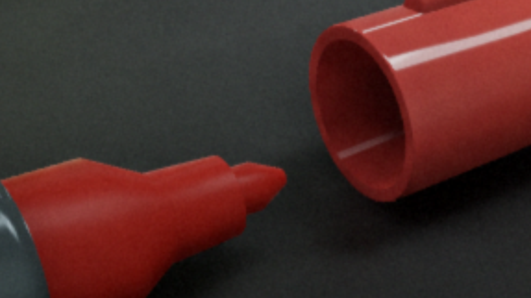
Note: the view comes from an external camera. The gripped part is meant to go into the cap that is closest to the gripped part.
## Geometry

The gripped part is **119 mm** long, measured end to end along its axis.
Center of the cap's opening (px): (358, 115)
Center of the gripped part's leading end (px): (284, 175)
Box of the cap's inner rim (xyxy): [315, 39, 404, 189]
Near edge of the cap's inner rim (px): (396, 100)
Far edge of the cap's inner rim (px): (324, 128)
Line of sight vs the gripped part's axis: 64°
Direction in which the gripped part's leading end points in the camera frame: [0.80, -0.27, 0.53]
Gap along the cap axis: 9.7 mm
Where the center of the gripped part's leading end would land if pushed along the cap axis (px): (370, 144)
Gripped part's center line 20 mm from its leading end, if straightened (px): (84, 249)
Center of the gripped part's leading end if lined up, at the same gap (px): (272, 145)
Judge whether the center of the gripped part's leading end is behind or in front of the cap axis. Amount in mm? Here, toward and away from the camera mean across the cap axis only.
In front, 0.3 mm
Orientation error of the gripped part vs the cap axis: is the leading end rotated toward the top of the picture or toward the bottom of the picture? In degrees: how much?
Down, 1°
